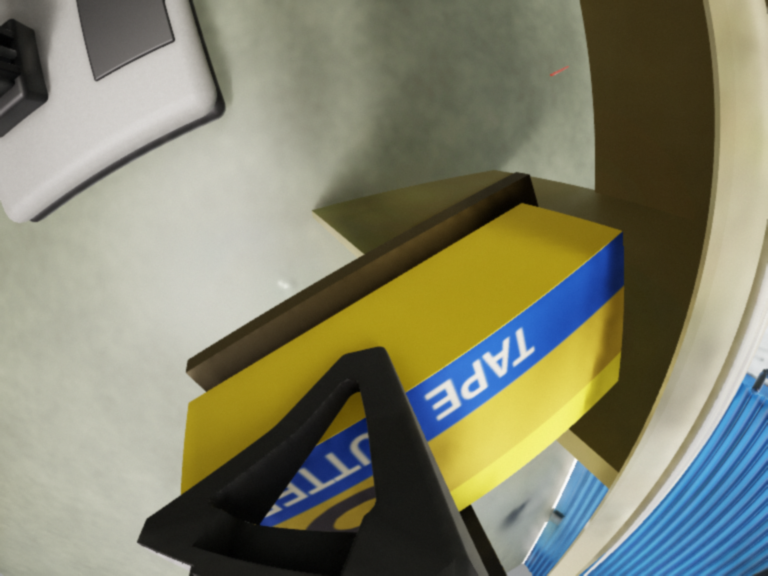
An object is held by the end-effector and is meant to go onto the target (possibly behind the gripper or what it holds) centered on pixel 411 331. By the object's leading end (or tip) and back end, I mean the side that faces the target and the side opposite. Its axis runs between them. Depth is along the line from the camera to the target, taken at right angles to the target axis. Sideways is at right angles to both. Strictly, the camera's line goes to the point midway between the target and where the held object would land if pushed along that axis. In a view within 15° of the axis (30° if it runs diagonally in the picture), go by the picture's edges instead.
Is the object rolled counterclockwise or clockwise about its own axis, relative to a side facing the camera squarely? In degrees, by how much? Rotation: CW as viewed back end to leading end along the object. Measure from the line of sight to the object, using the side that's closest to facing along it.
clockwise, 7°
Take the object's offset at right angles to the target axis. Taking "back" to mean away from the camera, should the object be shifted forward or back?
forward
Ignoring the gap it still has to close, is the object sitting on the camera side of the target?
No
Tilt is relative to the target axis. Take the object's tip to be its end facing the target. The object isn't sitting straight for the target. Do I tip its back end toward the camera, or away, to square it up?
Away
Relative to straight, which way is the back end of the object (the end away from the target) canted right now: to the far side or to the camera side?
Camera side
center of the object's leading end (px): (400, 369)
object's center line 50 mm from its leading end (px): (458, 441)
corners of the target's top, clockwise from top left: (186, 371), (537, 169), (557, 297), (289, 471)
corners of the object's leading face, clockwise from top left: (188, 402), (521, 203), (546, 333), (295, 495)
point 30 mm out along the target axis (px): (443, 365)
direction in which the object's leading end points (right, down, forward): [-0.37, -0.35, 0.86]
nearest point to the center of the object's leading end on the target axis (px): (421, 341)
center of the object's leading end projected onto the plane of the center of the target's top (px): (391, 357)
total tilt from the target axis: 2°
